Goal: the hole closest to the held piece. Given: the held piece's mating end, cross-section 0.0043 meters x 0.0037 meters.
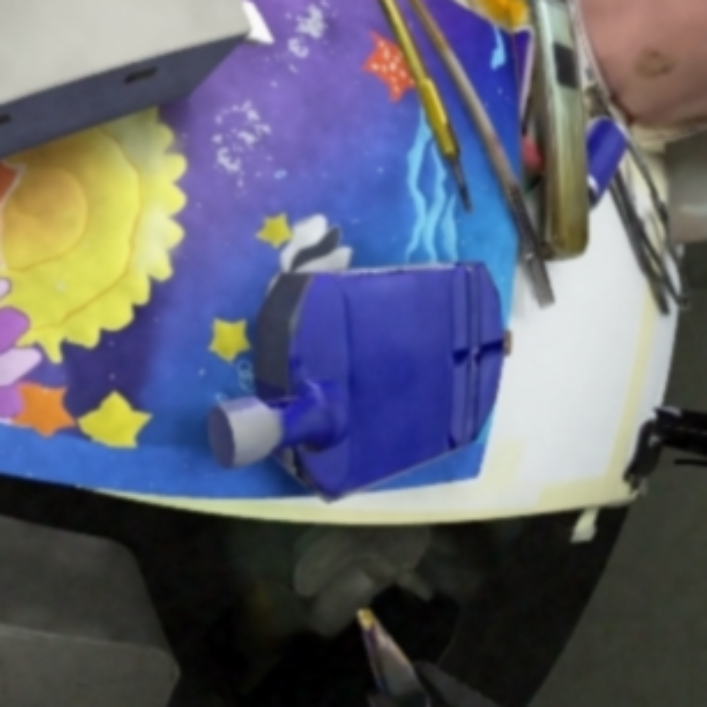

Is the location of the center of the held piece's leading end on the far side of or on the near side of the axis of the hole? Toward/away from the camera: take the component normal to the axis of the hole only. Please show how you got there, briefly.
Leading end at (364, 616), hole at (140, 75)
Gap along the axis ≈ 111.1 mm
Pushed straight in, it lands at (146, 60)
Its miss has a component of 11.7 px to the near side
Scale that way ≈ 1.75 px/mm
Offset = 11.7 / 1.75 = 6.7 mm
Answer: near side
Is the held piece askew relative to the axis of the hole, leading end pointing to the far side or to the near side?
near side
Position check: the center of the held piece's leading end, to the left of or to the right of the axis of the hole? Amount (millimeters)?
1.6 mm right
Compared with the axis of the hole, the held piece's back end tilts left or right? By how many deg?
3° right
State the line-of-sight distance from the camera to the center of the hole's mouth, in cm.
8.1 cm
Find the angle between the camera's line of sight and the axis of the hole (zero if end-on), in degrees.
75
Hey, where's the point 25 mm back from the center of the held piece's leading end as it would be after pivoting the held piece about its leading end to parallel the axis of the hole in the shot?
(385, 670)
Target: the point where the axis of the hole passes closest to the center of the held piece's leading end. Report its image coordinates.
(348, 598)
